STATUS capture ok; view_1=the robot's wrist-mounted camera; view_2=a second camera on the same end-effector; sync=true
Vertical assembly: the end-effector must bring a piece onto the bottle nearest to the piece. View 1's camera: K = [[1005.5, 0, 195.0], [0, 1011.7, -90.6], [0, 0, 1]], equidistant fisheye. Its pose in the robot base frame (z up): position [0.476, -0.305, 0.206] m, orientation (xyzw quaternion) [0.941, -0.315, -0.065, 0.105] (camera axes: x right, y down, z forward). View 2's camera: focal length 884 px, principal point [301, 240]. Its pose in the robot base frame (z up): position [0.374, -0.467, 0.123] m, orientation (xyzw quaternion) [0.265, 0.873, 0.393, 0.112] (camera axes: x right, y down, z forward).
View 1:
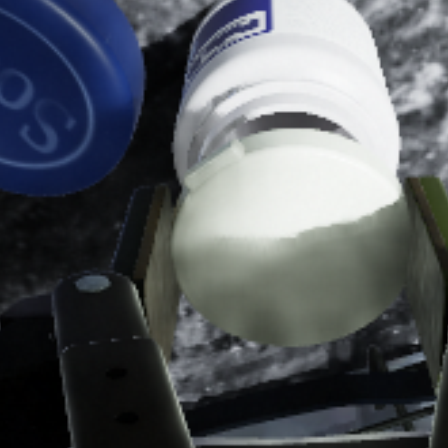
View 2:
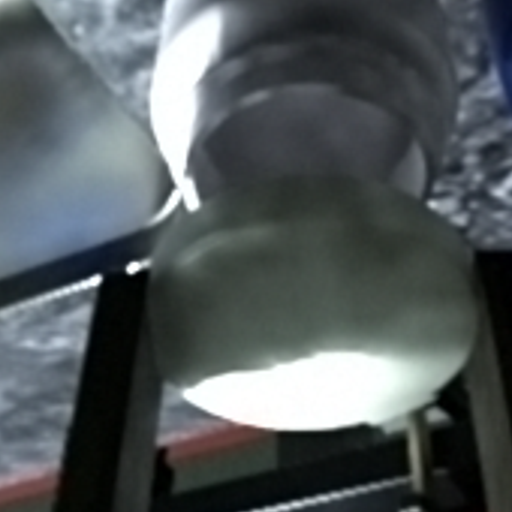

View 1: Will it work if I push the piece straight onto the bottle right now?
No. Swing the piece's rear end 2° nearer to the camera, pivoting on its leading end. Move the piece 2 mm further from the camera. Then guide it straight on.
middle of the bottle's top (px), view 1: [288, 188]
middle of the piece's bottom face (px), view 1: [292, 231]
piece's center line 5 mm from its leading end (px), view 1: [292, 247]
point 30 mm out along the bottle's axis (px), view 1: [292, 273]
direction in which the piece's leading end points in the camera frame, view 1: [0.07, -0.28, 0.96]
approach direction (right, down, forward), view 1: [0.06, -0.24, 0.97]
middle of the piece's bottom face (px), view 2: [310, 293]
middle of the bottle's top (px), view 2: [309, 184]
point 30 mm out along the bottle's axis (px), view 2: [313, 354]
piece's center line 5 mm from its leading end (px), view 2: [311, 322]
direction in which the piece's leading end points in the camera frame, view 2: [-0.03, -0.72, 0.69]
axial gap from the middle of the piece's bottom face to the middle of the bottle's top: 19 mm
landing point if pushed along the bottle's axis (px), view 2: [307, 192]
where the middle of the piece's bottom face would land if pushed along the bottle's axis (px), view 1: [289, 181]
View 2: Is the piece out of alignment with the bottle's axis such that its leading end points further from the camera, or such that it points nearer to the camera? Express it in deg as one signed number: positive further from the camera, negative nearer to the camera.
2
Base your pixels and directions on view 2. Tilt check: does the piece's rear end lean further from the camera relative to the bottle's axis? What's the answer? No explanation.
no
